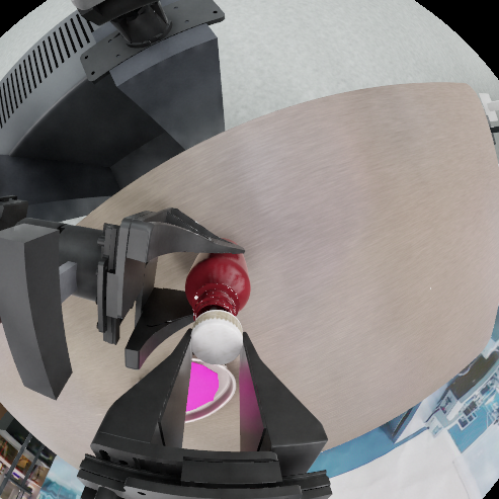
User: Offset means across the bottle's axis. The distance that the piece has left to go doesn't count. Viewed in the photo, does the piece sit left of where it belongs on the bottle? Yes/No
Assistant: No

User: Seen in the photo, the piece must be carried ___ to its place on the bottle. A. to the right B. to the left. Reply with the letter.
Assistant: B

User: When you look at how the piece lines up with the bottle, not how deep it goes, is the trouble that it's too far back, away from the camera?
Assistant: Yes
